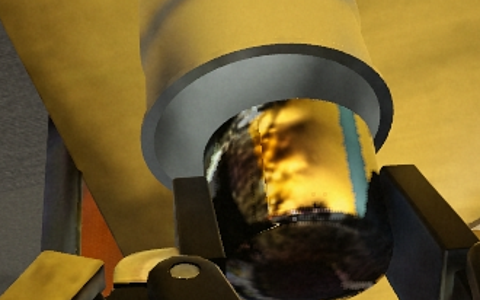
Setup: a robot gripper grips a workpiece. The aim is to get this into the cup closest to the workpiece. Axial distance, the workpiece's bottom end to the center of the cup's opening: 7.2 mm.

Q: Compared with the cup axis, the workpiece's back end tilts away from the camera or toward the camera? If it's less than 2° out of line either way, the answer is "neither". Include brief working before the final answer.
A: Leading end at [286, 153]
30 mm back along its center line: [301, 267]
If it were straight, that would be at [309, 267]
The difference has a component of 1.0 px toward the camera
At about 2.47 px/mm, that's 1.0 / 2.47 = 0.4 mm
Its back end leans asin(0.4 / 30) = 1° that way, so its leading end points away from the camera
Answer: neither
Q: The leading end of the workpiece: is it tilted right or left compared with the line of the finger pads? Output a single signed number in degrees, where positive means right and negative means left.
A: +2
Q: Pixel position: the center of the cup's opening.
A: [265, 133]
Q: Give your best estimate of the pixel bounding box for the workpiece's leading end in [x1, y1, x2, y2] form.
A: [202, 95, 372, 202]
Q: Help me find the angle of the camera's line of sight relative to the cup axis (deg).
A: 50°
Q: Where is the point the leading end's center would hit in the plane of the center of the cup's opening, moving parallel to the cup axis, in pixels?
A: [281, 128]
